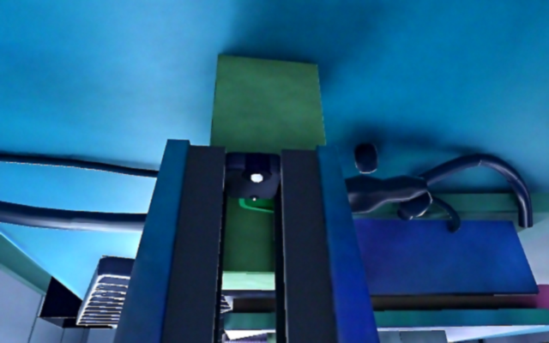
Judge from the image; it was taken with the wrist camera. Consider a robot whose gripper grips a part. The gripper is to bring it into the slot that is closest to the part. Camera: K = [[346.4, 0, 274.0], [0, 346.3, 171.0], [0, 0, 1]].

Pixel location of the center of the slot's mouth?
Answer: (271, 200)

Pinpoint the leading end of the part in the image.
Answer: (250, 193)

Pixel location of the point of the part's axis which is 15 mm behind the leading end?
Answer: (252, 168)

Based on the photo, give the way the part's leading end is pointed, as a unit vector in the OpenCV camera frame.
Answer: [-0.10, 0.42, 0.90]

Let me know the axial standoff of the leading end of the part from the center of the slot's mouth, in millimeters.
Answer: 2.6 mm

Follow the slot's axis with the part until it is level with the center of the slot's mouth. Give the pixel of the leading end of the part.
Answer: (249, 197)

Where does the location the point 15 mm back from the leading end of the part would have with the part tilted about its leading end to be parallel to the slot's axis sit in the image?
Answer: (255, 163)

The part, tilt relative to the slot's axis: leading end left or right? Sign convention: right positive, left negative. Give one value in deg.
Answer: 1

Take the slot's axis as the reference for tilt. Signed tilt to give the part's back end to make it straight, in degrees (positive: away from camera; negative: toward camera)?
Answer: +5°

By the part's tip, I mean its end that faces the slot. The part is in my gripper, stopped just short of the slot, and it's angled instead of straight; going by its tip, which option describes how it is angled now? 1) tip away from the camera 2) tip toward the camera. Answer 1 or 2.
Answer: 1

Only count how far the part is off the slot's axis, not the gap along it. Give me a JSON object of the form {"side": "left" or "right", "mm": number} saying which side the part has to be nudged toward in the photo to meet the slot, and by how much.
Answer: {"side": "right", "mm": 6.0}

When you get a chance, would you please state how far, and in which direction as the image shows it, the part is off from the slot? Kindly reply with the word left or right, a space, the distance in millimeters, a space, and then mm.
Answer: left 6.0 mm

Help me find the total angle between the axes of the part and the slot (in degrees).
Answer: 5°
